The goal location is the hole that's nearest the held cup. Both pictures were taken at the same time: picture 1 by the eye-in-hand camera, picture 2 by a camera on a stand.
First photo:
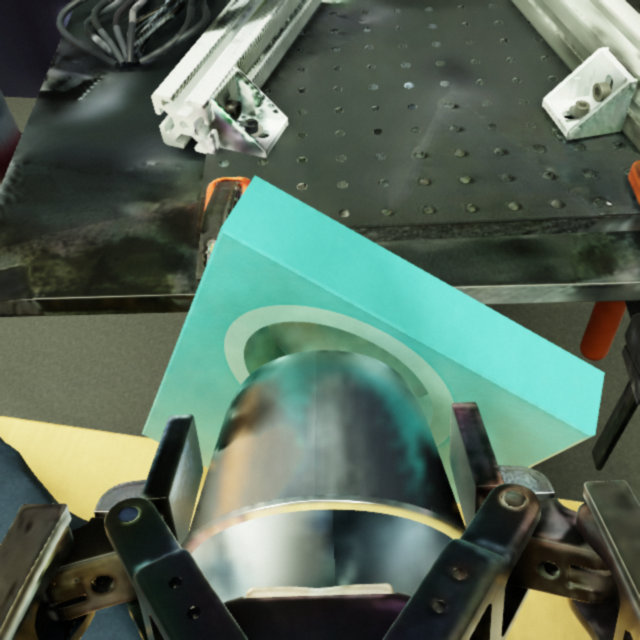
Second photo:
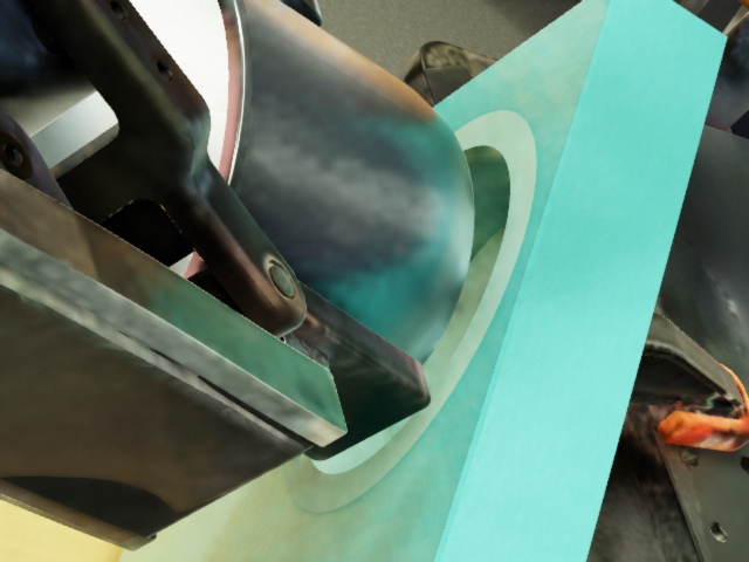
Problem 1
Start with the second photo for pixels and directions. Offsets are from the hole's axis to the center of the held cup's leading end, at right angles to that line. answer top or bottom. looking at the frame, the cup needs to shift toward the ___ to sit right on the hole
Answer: bottom
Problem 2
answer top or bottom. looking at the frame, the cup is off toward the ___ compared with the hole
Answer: top
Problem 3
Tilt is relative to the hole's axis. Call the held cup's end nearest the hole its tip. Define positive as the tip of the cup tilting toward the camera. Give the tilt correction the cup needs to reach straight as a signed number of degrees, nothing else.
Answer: 20
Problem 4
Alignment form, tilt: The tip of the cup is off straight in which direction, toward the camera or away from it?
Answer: The tip is off straight by 20° away from the camera.
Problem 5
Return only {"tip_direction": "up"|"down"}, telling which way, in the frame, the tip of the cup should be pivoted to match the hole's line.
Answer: {"tip_direction": "down"}
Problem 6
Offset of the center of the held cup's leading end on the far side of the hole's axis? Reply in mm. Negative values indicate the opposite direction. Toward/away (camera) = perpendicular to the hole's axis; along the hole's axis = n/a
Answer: -5
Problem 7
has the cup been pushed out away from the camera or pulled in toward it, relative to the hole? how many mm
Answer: pulled in toward the camera, 5 mm
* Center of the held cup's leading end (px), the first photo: [324, 405]
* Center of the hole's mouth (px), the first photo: [335, 388]
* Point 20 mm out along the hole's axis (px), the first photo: [314, 438]
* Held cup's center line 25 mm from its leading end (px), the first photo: [325, 474]
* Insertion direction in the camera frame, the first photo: [0.35, -0.74, 0.57]
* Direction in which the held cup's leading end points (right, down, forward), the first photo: [-0.01, -0.73, 0.69]
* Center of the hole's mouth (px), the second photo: [401, 306]
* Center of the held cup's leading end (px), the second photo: [369, 256]
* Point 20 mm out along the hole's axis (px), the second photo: [309, 256]
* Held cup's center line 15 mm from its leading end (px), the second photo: [302, 237]
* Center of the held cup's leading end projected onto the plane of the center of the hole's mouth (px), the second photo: [423, 285]
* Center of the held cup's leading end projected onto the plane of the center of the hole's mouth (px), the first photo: [336, 376]
